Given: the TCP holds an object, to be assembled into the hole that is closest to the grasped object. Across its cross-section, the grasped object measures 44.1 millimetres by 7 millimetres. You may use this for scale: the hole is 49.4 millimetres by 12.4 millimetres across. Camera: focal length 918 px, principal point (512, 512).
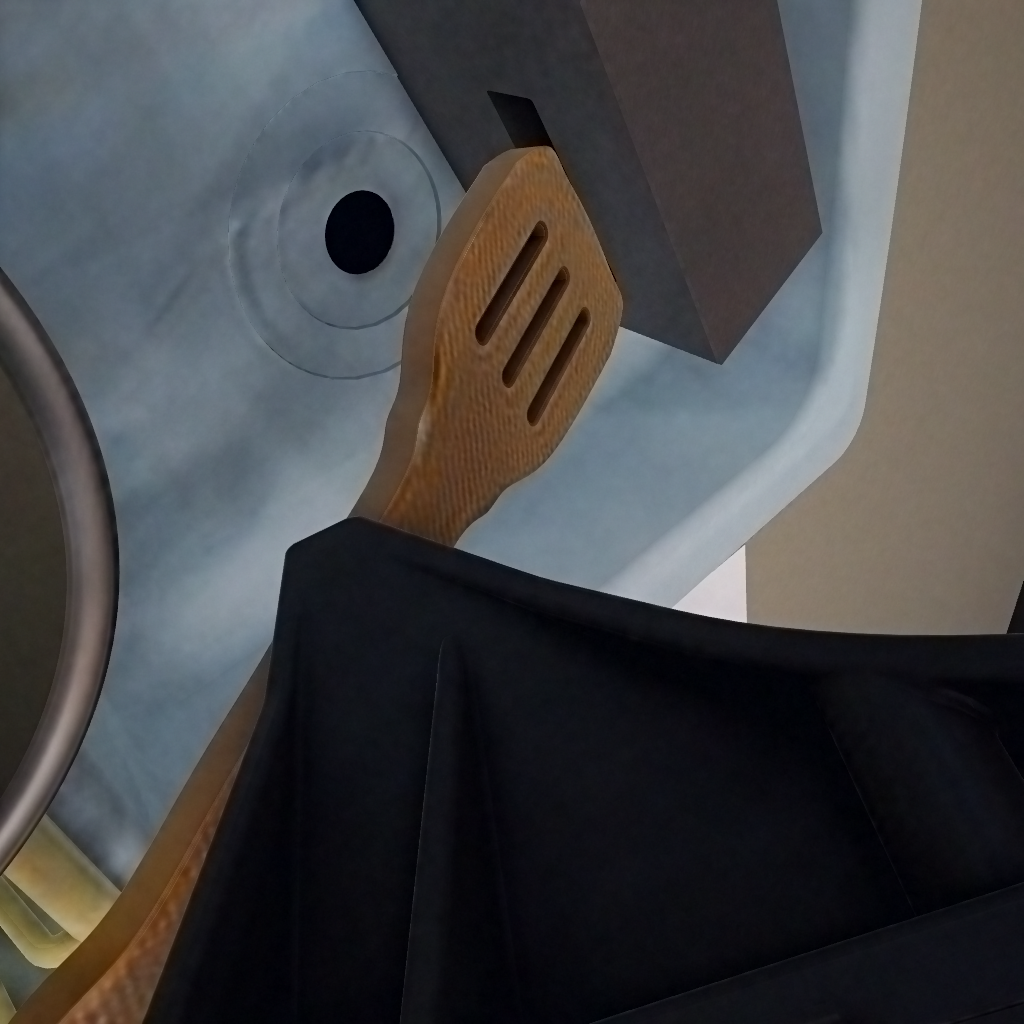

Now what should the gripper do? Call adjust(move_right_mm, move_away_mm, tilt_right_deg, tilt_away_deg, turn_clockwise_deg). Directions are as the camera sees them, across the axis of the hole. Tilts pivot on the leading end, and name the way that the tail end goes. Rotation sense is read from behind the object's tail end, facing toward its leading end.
adjust(-7.0, 22.7, -7, 16, 4)
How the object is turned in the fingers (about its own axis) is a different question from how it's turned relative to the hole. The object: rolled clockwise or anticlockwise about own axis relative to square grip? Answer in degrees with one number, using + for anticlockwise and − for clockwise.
-1
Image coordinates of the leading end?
(577, 227)
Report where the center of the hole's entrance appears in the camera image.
(557, 194)
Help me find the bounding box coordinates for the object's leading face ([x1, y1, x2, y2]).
[520, 140, 626, 300]
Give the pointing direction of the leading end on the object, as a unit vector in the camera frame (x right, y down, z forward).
[0.42, -0.82, 0.39]
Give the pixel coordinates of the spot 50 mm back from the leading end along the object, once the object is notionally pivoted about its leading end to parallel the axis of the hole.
(403, 439)
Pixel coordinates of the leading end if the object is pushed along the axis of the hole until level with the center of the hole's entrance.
(619, 175)
